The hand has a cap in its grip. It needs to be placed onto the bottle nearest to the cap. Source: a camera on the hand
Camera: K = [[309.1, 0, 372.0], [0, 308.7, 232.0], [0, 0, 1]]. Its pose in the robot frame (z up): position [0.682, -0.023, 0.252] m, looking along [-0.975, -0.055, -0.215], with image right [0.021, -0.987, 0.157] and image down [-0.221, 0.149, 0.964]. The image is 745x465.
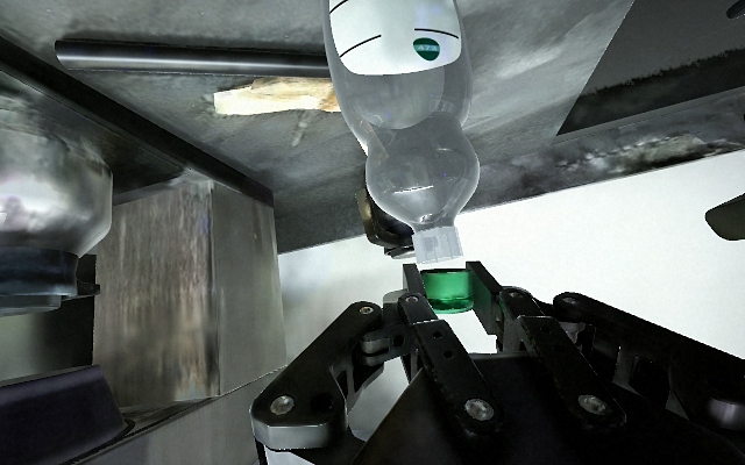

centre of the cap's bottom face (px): [442, 270]
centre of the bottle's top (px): [440, 260]
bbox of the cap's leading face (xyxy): [413, 267, 471, 273]
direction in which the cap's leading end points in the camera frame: [-0.06, -1.00, 0.05]
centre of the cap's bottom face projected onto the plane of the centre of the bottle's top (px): [439, 260]
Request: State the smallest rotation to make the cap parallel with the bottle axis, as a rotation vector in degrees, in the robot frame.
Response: [6, 10, 0]
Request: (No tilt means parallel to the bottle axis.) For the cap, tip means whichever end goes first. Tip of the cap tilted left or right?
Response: Right
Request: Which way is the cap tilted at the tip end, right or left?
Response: Right
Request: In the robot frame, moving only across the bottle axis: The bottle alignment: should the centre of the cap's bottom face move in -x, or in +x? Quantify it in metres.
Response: Can't tell exactly from this view: somewhere between 0.004 m -x and 0.007 m +x. A closer look or another angle would help.
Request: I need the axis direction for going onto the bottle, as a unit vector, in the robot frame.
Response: [0.00, 0.00, -1.00]
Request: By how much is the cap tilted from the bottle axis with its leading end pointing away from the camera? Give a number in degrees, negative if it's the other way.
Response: -8.1
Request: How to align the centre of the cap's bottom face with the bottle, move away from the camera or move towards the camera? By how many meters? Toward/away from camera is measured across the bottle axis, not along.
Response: Hard to tell from this view: probably between 0.009 m towards and 0.019 m away. A closer look or another angle would help.
